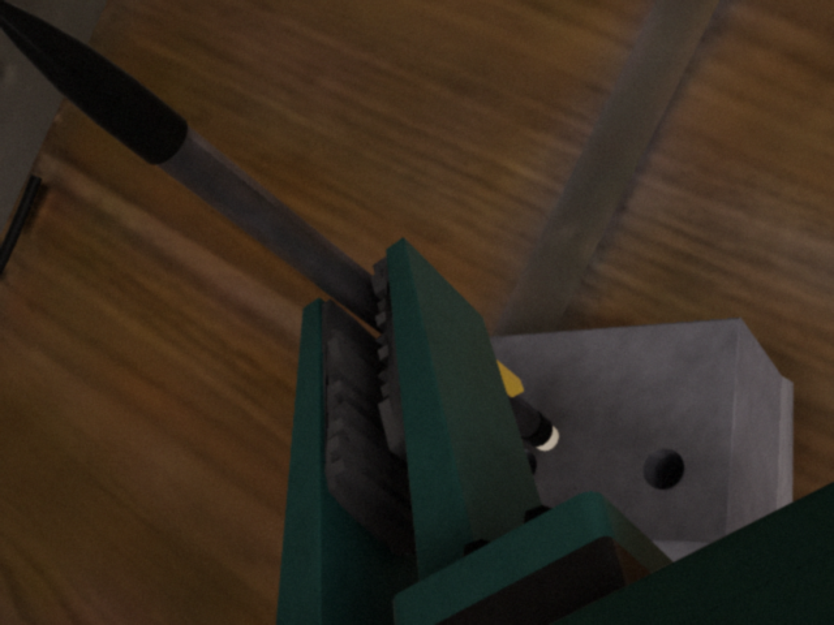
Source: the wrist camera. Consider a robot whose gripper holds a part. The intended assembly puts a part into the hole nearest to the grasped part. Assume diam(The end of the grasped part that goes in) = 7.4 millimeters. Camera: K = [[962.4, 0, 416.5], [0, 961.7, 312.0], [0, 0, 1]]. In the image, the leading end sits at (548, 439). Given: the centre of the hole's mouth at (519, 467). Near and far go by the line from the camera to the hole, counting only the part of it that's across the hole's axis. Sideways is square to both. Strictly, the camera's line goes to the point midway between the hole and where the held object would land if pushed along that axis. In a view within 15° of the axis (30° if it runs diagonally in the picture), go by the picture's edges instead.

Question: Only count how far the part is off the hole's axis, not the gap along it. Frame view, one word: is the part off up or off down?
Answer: up
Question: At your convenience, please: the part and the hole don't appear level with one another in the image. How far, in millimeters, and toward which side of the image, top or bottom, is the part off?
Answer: Toward the top, 9.2 mm
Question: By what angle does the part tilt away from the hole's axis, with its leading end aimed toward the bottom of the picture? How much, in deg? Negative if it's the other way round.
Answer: +1
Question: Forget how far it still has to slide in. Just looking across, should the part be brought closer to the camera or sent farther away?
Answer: farther away
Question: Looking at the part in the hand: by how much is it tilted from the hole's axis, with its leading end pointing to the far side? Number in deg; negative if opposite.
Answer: -1
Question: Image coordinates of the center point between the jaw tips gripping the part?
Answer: (394, 316)
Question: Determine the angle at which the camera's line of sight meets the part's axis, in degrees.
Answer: 34°
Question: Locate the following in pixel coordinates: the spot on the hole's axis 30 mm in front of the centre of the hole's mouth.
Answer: (453, 422)
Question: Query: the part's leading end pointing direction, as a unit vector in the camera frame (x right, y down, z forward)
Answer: [0.55, 0.45, 0.71]
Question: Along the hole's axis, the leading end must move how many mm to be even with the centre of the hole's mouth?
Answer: 0.9 mm
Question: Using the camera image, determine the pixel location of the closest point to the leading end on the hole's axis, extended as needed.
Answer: (517, 465)
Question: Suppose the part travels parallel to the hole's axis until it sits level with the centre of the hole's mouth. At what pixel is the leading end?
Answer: (549, 440)
